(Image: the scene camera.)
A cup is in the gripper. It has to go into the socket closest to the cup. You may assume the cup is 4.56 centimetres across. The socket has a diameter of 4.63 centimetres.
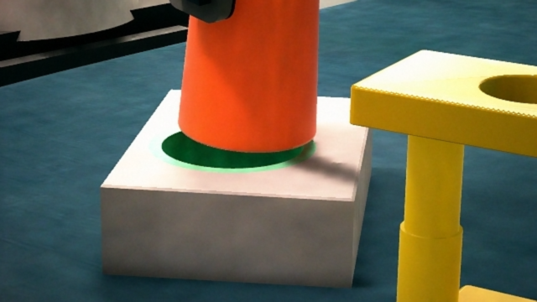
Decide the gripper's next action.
Tilt the cup's top 3° to the left and 4° further from the camera, pivoting on its leading end. Shift the cup 4.7 mm to the left and 5.9 mm nearer to the camera. Then push it straight in.
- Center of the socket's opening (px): [232, 145]
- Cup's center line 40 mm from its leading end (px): [255, 9]
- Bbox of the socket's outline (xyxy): [161, 124, 303, 168]
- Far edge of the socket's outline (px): [233, 124]
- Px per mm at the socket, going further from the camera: 0.9
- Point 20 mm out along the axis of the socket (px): [232, 86]
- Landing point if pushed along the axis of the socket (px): [247, 140]
